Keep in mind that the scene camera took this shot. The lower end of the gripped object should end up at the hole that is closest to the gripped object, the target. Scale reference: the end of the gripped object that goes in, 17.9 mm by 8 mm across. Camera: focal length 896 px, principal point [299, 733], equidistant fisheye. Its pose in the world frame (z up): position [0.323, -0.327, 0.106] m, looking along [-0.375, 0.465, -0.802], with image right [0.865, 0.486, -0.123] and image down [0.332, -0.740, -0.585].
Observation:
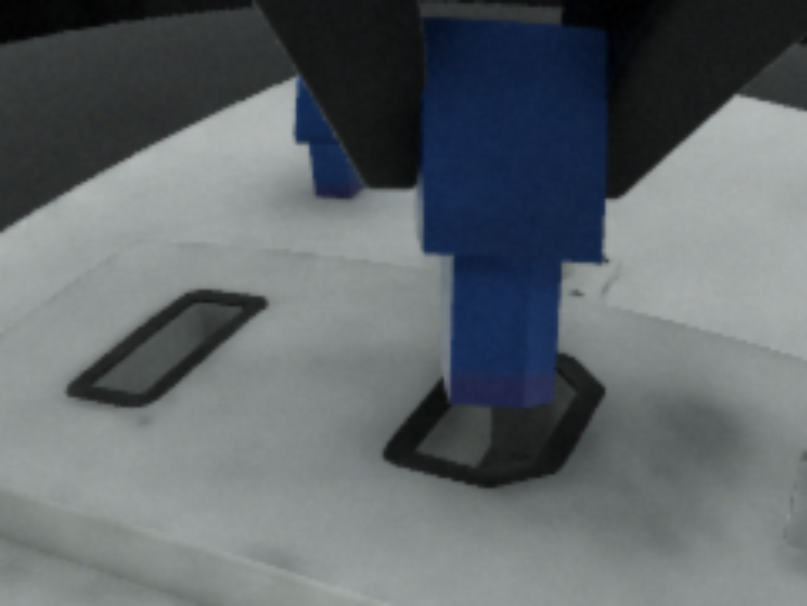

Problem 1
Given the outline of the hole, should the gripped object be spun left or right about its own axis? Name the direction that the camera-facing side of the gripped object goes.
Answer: left

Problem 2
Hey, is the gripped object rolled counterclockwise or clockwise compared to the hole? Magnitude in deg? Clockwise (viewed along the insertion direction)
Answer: 25 degrees counterclockwise
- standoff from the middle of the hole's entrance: 5.3 mm
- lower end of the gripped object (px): [492, 379]

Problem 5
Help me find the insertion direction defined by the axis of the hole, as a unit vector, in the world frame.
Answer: [0.00, 0.00, -1.00]
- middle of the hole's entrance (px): [506, 407]
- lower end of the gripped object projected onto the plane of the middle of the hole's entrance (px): [491, 433]

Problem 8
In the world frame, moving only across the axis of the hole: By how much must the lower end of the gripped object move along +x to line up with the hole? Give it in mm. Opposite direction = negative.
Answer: -0.1

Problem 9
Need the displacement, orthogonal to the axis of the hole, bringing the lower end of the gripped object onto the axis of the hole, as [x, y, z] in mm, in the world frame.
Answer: [-0.1, 4.3, 0.0]
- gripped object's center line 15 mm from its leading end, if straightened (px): [491, 207]

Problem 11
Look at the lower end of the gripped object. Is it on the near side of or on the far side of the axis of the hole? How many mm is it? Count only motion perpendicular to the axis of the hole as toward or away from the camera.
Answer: 4.1 mm to the near side

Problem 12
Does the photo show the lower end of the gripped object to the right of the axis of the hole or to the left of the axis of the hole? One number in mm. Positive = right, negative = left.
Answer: -1.3

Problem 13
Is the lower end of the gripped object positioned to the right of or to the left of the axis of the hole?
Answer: left

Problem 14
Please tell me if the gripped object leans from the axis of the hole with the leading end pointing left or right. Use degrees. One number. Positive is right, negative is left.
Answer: -1

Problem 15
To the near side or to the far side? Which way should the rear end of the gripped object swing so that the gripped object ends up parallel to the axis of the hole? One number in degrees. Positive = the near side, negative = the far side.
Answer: +19
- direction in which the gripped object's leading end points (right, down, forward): [0.04, 0.81, 0.59]
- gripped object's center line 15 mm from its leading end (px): [497, 195]
